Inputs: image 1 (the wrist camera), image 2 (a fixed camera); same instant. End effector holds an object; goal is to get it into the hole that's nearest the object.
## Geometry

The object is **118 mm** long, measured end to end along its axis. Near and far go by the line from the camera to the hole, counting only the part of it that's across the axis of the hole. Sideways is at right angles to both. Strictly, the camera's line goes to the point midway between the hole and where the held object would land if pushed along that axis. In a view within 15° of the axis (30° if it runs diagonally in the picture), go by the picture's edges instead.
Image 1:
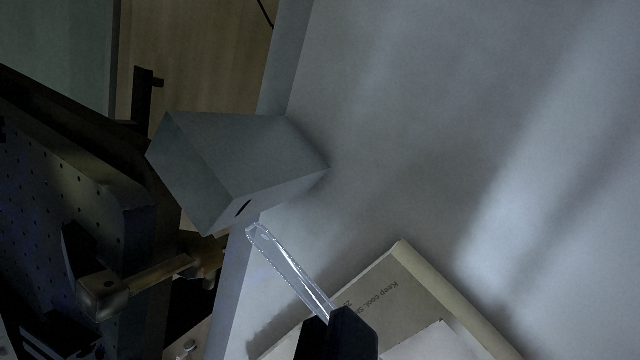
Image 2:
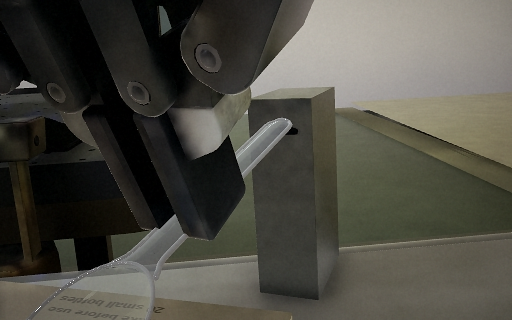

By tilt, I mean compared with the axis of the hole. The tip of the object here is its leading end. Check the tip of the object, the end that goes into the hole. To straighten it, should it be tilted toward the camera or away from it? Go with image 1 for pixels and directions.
Away from it
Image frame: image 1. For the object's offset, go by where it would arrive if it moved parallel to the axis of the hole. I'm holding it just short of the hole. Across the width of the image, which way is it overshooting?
To the left.
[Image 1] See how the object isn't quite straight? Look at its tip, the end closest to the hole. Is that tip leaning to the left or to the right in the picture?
Left
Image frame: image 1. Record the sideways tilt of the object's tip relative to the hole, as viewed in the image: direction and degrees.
Left, 4°
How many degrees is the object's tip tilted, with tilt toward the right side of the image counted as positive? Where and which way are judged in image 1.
-4°
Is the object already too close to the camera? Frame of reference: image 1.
Yes
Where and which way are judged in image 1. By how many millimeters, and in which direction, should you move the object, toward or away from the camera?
5.9 mm away from the camera
